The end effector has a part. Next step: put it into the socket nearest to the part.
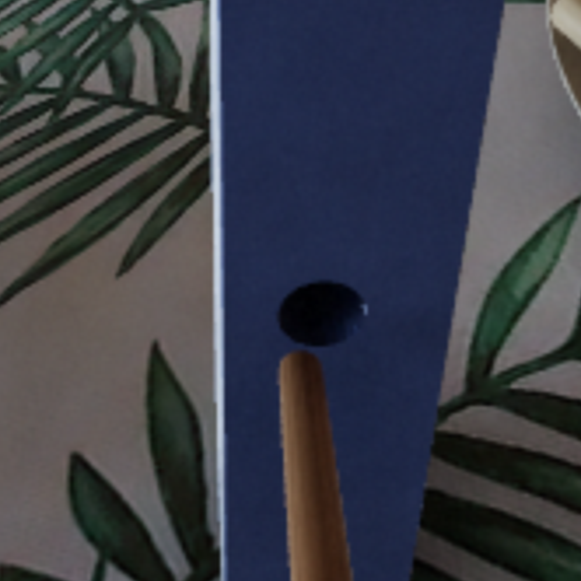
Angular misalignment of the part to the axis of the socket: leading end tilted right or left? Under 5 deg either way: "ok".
ok

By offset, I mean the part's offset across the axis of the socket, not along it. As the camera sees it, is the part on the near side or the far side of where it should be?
the far side
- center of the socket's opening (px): [321, 314]
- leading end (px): [299, 360]
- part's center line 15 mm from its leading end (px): [313, 501]
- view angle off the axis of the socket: 43 deg
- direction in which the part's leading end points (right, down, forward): [-0.07, -0.74, 0.67]

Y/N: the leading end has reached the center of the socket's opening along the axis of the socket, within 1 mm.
no
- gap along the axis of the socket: 3.4 mm
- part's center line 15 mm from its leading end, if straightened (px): [313, 500]
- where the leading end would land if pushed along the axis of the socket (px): [296, 332]
